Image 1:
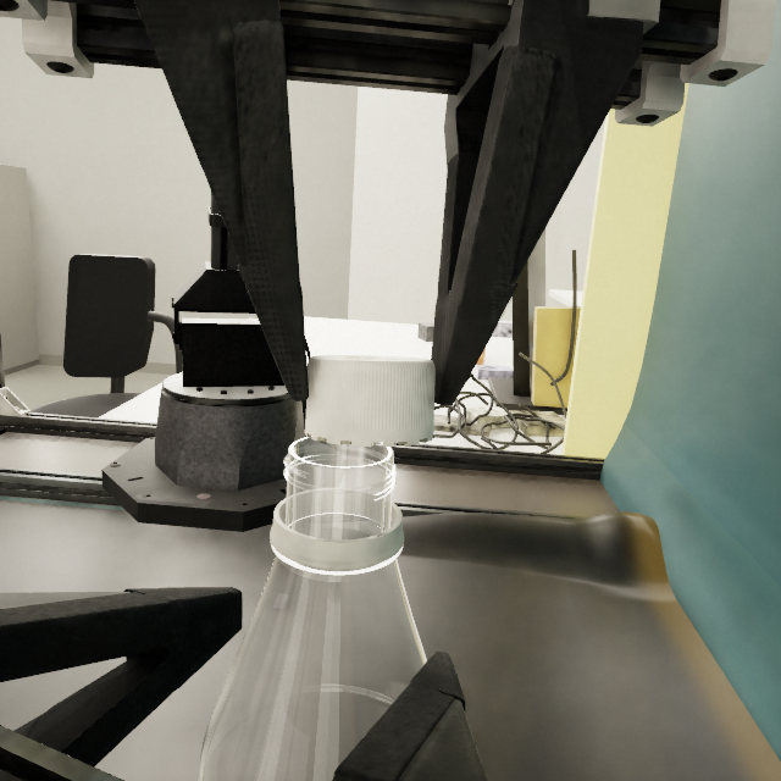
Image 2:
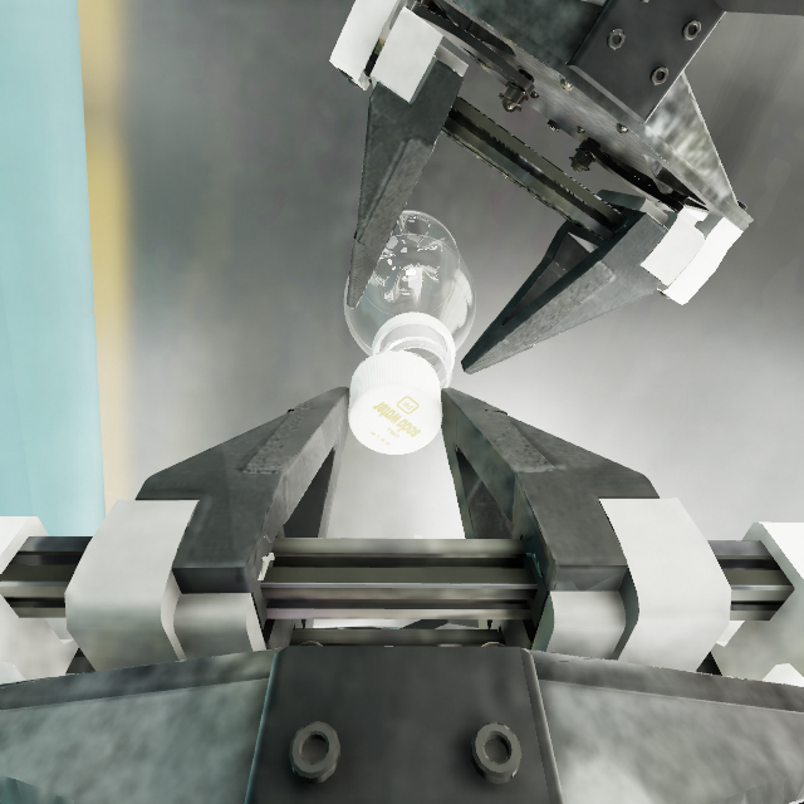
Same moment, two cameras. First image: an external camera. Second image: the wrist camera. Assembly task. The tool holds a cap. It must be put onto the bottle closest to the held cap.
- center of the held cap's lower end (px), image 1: [369, 435]
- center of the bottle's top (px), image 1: [341, 449]
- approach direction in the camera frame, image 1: [-0.06, 0.97, 0.24]
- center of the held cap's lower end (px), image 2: [395, 387]
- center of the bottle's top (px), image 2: [414, 377]
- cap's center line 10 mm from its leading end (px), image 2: [395, 405]
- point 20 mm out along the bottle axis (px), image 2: [416, 404]
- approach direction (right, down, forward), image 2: [-0.01, -0.47, 0.88]
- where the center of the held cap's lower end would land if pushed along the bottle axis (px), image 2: [395, 384]
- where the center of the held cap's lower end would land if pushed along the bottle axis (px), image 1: [369, 445]

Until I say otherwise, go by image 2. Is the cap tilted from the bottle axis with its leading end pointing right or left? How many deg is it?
0.1° left

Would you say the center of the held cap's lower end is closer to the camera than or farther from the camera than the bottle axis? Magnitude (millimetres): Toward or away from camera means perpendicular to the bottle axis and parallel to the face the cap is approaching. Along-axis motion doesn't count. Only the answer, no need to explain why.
2.6 mm farther

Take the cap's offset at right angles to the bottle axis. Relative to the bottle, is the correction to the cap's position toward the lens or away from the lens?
Toward the lens

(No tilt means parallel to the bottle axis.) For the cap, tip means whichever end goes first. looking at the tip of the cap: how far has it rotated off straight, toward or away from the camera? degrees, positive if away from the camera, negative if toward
-8.8°

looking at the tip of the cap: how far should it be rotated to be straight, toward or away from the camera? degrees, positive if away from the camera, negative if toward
+8.8°
